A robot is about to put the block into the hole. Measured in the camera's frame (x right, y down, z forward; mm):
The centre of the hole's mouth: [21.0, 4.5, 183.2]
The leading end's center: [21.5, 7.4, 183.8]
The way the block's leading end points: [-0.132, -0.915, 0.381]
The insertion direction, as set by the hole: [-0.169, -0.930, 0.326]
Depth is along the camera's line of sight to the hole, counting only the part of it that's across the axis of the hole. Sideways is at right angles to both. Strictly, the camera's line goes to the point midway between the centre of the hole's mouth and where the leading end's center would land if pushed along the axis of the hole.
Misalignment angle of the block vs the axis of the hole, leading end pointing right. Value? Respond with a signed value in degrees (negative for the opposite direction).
2
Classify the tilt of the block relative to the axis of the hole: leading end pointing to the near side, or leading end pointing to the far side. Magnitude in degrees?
Far side, 4°
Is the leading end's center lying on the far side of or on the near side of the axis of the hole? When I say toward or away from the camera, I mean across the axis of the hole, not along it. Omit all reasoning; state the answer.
Far side
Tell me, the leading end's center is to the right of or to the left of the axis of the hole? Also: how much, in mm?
Left, 0.1 mm
